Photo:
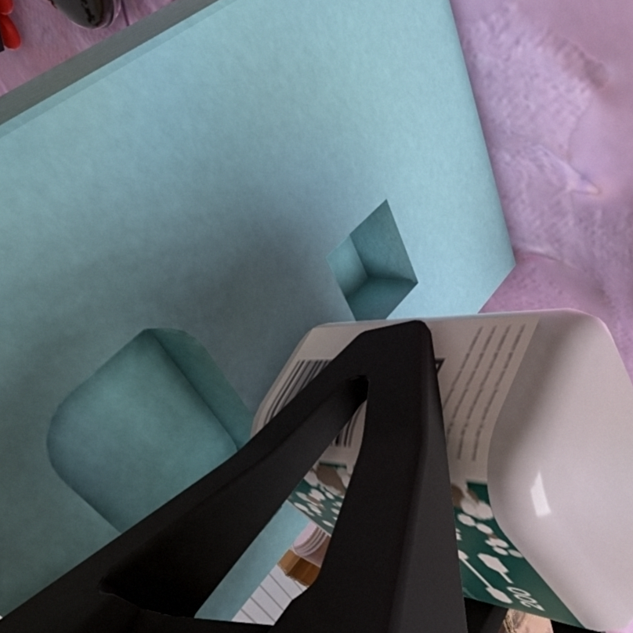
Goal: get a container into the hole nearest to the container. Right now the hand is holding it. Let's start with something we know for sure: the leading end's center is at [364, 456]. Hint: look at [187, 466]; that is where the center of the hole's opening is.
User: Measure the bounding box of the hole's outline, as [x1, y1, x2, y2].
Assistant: [46, 329, 287, 586]
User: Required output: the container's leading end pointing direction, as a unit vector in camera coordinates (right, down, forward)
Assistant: [-0.79, -0.06, 0.62]
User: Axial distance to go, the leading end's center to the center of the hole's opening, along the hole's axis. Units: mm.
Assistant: 33.2 mm
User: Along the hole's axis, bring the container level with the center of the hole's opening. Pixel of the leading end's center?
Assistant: [272, 427]
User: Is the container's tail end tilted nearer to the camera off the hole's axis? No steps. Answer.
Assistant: yes
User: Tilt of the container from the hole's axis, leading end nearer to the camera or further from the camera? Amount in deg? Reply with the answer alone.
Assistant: 5° further
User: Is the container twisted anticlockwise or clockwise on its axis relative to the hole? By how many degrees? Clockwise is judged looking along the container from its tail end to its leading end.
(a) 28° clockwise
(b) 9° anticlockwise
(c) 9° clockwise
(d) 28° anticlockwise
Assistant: b
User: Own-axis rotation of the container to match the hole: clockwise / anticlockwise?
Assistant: clockwise
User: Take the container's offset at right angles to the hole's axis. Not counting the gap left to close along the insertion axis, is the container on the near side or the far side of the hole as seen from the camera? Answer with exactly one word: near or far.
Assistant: far
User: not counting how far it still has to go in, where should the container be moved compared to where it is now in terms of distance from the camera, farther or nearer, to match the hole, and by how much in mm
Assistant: nearer, 20.1 mm
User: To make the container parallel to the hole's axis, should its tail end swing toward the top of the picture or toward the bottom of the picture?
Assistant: down
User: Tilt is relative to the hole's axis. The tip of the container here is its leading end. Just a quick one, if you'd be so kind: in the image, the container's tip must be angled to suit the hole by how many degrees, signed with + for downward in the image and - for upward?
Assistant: -8°
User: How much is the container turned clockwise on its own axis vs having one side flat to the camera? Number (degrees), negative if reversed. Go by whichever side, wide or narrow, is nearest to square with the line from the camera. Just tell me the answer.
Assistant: 29
